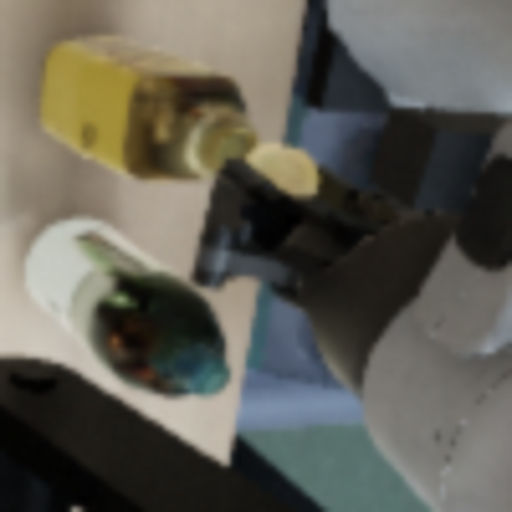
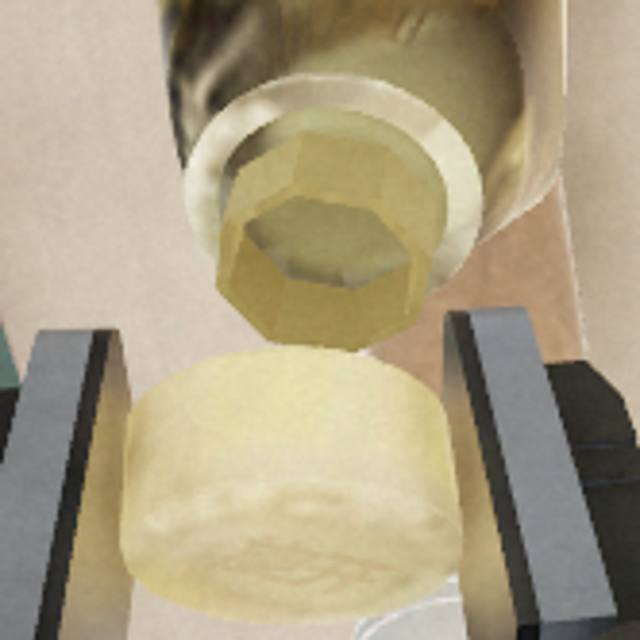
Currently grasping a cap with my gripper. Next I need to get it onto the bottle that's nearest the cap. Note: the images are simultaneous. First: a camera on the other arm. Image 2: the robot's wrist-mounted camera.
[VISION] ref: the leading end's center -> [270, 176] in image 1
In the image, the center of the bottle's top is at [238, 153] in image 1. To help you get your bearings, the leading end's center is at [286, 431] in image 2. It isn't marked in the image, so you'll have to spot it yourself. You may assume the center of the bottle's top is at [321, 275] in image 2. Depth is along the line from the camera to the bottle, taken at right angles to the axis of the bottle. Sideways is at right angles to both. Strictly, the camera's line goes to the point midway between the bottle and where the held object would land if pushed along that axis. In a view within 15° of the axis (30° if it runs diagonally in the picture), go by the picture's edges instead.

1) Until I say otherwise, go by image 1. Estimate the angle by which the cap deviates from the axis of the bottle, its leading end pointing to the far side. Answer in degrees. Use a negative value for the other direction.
12

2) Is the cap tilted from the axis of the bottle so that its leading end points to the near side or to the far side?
far side

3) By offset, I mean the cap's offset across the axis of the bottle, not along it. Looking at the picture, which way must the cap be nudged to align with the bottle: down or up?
Up

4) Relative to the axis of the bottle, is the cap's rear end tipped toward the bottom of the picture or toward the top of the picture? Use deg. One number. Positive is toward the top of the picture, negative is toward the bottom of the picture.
8
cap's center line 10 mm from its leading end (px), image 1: [282, 177]
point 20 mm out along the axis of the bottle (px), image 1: [263, 165]
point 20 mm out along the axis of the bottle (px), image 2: [296, 403]
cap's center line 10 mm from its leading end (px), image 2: [287, 526]
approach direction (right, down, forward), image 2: [0.14, -0.55, 0.82]
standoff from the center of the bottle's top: 2.7 cm
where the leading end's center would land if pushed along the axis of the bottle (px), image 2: [322, 252]
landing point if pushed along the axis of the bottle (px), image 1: [236, 160]
